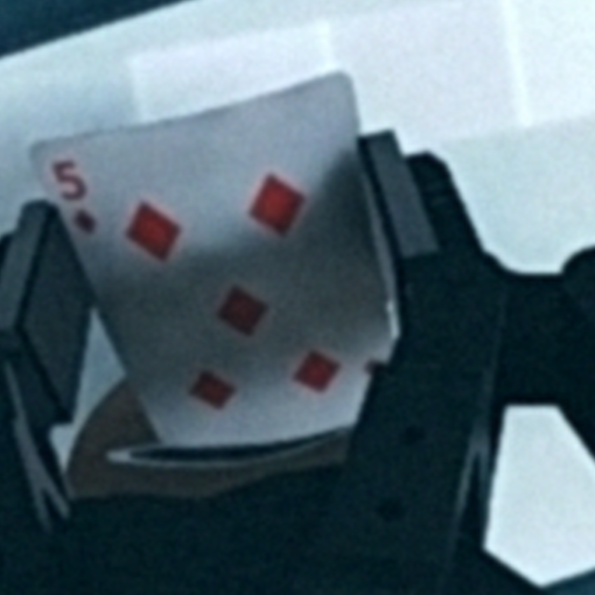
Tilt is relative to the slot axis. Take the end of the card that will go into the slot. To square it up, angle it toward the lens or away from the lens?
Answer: Toward the lens
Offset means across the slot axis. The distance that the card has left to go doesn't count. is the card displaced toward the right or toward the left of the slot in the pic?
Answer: toward the right
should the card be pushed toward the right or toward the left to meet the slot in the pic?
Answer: toward the left
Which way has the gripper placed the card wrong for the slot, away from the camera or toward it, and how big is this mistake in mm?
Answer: Toward the camera, 6.2 mm.
